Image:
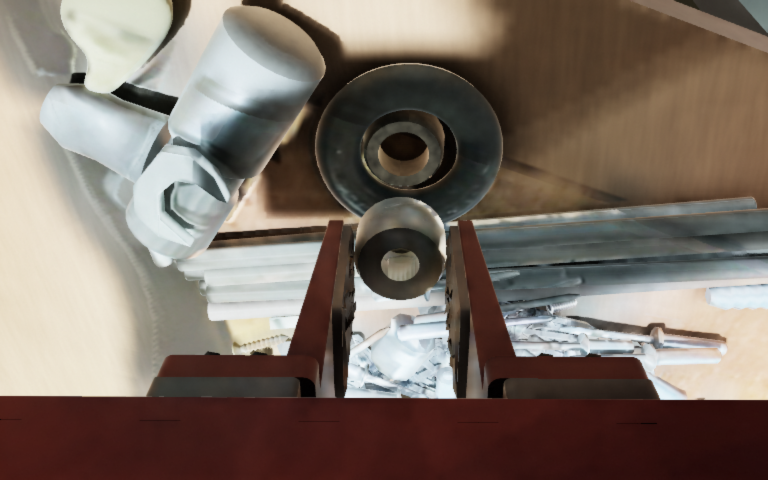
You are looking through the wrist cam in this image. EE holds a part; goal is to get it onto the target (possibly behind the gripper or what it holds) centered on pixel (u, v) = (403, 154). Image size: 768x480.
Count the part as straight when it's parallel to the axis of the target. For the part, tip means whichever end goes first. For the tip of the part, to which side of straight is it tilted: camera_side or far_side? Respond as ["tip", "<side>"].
["tip", "far_side"]
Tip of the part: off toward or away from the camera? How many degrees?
Away, 7°
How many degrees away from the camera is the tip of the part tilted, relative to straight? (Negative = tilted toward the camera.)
7°
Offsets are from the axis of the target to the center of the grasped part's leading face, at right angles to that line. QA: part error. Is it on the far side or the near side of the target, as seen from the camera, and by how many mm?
Far side, 9 mm
